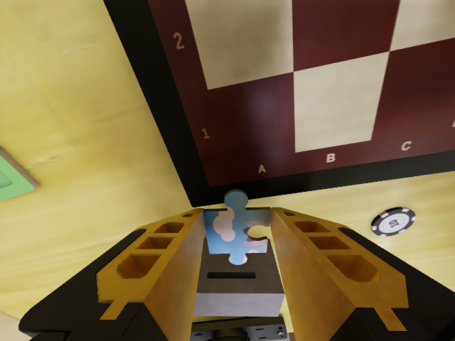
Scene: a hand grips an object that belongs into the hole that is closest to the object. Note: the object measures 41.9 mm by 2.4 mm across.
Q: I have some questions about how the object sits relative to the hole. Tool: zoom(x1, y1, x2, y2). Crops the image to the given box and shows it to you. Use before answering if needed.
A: zoom(150, 150, 330, 330)
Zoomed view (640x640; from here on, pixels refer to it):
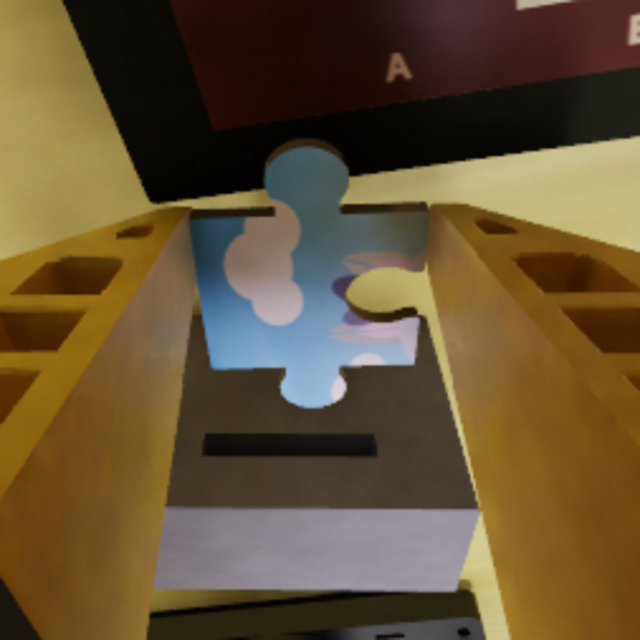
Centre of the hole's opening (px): (289, 444)
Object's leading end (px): (313, 401)
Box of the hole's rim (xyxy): [201, 433, 378, 457]
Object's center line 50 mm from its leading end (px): (308, 234)
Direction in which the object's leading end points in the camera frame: [0.05, 0.88, 0.46]
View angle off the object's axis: 31°
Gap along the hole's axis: 30.6 mm
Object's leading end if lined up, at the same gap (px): (289, 370)
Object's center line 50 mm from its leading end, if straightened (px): (318, 233)
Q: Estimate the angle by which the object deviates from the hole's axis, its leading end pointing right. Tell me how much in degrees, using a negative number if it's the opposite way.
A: +2
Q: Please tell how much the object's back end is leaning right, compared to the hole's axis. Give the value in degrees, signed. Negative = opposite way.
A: -2
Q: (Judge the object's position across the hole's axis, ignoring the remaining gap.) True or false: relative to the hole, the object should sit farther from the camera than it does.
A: True
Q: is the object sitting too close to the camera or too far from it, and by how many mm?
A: too close to the camera, 7.0 mm
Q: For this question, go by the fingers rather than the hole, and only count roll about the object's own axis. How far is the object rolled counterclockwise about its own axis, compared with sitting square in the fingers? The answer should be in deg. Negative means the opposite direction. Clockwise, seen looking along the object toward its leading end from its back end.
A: +1
